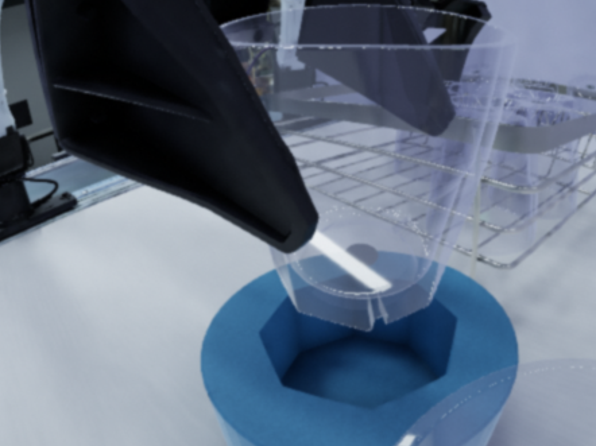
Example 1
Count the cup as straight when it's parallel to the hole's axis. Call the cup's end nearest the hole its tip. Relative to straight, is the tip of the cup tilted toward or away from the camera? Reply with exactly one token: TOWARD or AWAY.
AWAY

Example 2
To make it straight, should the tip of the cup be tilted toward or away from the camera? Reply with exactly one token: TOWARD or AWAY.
TOWARD

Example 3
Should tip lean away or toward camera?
toward

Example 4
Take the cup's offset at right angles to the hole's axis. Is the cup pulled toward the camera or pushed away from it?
pushed

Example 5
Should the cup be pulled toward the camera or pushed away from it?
pulled

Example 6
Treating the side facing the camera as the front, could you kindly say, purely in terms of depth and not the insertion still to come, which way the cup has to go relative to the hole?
Toward the front

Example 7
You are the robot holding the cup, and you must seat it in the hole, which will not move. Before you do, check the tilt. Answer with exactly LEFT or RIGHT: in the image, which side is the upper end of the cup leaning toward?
RIGHT

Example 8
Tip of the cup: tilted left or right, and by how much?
Left by 3°
